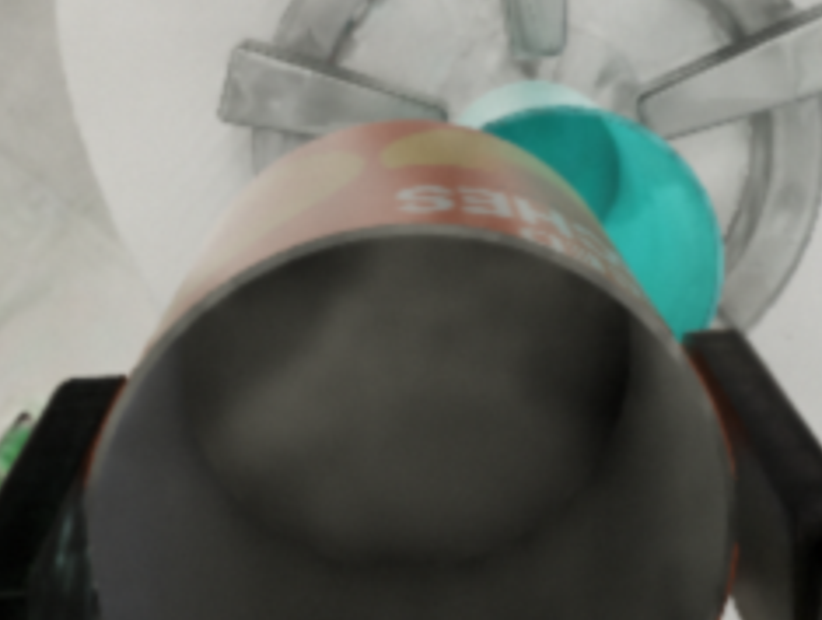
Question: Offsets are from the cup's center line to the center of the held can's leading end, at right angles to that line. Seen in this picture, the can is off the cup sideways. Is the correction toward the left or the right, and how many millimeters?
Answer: Toward the right, 23.1 mm
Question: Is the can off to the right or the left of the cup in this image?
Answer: The left
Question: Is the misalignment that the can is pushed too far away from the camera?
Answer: Yes
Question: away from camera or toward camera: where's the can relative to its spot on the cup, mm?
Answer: away from camera, 8.0 mm
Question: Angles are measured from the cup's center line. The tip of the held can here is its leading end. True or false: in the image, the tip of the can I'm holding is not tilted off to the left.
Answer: False
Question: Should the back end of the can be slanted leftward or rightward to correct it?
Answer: It should be slanted leftward.
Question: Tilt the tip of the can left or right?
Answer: Right
